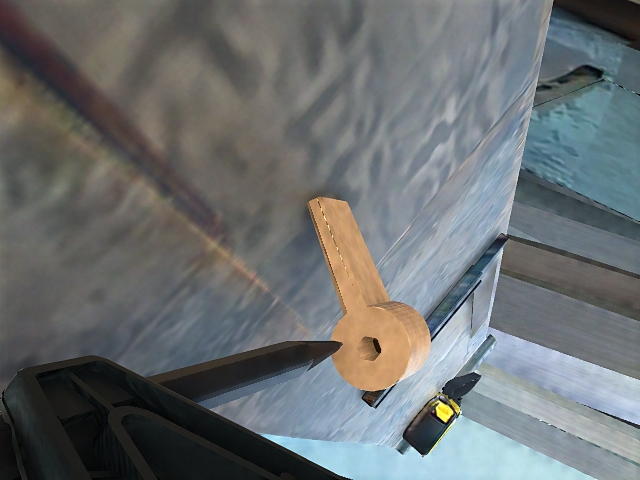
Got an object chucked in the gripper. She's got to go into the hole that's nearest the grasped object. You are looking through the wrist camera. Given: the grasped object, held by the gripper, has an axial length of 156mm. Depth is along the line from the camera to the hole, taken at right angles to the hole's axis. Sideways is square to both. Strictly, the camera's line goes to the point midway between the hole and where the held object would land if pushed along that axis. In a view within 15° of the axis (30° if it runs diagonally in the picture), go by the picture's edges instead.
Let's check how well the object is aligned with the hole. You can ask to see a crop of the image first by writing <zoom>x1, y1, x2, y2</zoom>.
<zoom>260, 260, 410, 410</zoom>
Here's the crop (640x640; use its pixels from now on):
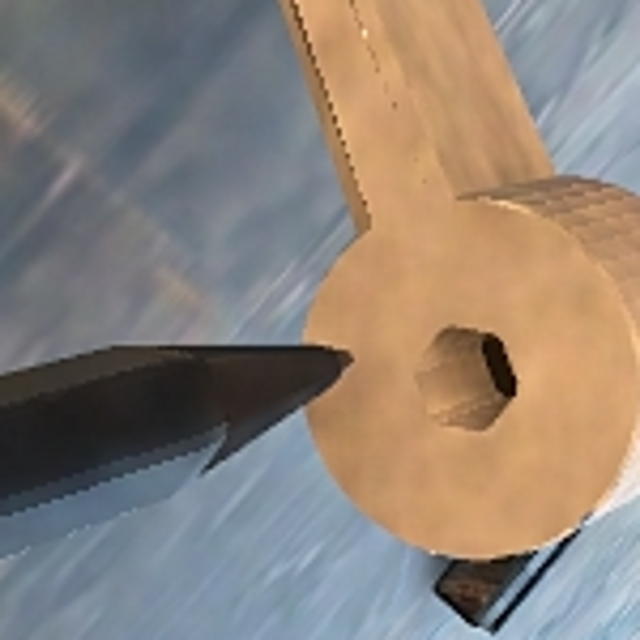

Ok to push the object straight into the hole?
Not yet. Swing the object's tail end 3.8 deg closer to the camera, pivoting on its leading end. Shift the object 3.1 mm down in the image and 1.8 mm closer to the camera. Then slide it straight in.
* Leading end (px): [345, 359]
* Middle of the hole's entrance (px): [465, 378]
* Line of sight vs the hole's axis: 20.3 deg
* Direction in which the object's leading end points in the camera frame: [0.45, 0.00, 0.90]
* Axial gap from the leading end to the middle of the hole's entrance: 11.4 mm
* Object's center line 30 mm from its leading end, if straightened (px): [96, 438]
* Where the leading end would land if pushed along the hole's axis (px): [419, 335]
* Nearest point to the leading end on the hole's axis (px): [394, 405]
